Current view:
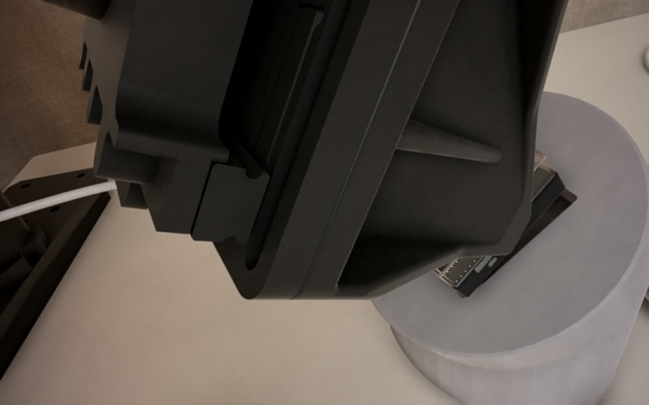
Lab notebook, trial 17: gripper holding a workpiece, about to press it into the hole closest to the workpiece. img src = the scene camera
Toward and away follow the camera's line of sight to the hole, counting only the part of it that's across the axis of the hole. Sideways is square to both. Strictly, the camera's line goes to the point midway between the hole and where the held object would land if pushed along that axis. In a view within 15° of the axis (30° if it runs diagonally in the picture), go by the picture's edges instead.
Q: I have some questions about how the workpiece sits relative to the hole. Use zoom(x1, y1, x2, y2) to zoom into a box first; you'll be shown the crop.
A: zoom(240, 30, 600, 390)
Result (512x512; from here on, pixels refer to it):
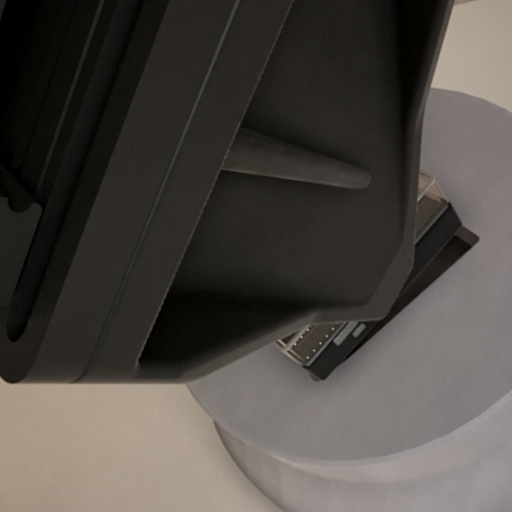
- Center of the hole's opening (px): (330, 253)
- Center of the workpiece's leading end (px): (320, 256)
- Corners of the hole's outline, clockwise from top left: (217, 264), (341, 144), (483, 239), (317, 385)
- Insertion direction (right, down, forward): [0.63, 0.45, 0.63]
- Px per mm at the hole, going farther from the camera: 3.7
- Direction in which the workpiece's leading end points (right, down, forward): [0.63, 0.45, 0.63]
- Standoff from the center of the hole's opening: 3.3 mm
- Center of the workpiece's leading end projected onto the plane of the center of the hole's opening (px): (326, 262)
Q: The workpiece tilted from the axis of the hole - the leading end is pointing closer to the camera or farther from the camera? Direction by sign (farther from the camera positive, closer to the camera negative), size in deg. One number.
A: 0
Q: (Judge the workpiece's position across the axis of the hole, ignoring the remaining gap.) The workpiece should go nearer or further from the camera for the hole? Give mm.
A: Further, 1.0 mm.
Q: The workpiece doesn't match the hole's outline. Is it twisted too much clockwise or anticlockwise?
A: anticlockwise
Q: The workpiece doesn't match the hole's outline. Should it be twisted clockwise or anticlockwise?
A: clockwise
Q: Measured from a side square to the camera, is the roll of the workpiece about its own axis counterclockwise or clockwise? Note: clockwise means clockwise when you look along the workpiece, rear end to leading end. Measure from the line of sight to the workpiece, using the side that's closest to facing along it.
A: Counterclockwise
